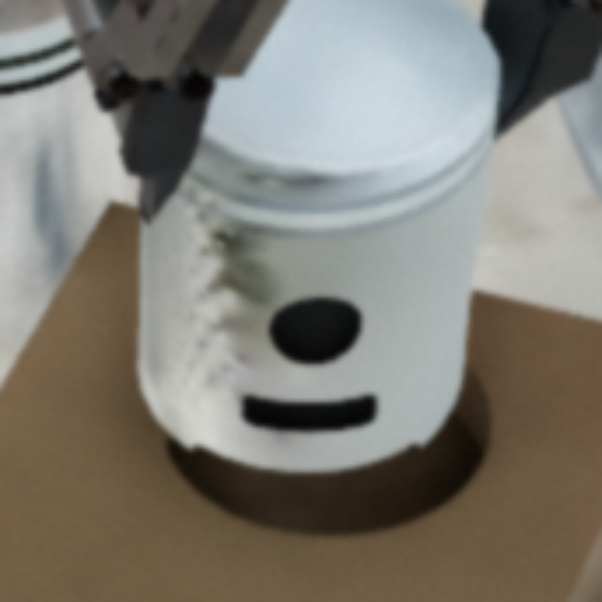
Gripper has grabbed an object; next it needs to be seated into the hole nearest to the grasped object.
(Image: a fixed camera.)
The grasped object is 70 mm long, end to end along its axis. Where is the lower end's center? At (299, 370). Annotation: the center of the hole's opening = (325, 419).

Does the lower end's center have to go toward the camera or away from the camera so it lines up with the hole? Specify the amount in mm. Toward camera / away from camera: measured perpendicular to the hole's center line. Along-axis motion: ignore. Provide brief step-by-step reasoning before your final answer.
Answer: Lower end at (299, 370), hole at (325, 419)
Gap along the axis ≈ 4.2 mm
Pushed straight in, it lands at (298, 388)
Its miss has a component of 30.1 px away from the camera
Scale that way ≈ 3.86 px/mm
Offset = 30.1 / 3.86 = 7.8 mm
So: Toward, 7.8 mm
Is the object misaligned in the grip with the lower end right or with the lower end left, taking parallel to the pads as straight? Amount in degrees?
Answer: Left, 1°
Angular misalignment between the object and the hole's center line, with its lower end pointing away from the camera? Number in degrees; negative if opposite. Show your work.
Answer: Lower end at (299, 370)
50 mm back along its center line: (315, 145)
If it were straight, that would be at (308, 143)
The difference has a component of 1.8 px toward the camera
At about 3.8 px/mm, that's 1.8 / 3.8 = 0.5 mm
Its back end leans asin(0.5 / 50) = 1° that way, so its lower end points away from the camera
So: 1
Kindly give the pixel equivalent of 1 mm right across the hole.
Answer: 5.9
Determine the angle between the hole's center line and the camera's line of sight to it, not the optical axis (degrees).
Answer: 48°
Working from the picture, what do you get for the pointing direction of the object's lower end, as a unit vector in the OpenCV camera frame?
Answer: [-0.01, 0.73, 0.69]
